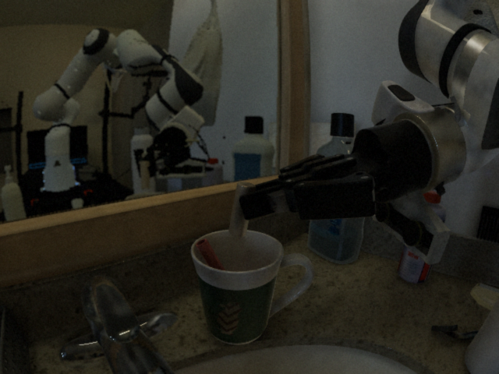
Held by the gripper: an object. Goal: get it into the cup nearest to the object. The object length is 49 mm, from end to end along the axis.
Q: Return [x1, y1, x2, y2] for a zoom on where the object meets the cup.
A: [140, 150, 320, 330]
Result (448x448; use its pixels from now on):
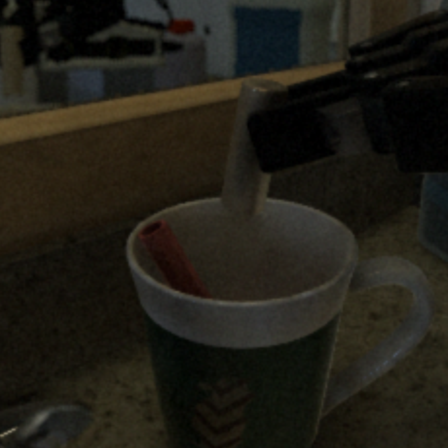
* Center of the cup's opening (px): (242, 241)
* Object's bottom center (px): (242, 205)
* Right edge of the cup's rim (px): (351, 240)
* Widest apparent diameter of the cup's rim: 216 px
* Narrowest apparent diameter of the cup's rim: 103 px
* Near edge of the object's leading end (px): (241, 216)
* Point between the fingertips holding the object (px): (255, 133)
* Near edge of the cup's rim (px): (242, 302)
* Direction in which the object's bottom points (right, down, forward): [-0.19, 0.95, 0.25]
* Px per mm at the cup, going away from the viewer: 1.2
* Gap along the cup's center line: 17.5 mm
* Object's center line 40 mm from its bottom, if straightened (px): (242, 104)
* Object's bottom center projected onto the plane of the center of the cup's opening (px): (241, 246)

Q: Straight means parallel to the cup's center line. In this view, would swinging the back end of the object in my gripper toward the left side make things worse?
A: No
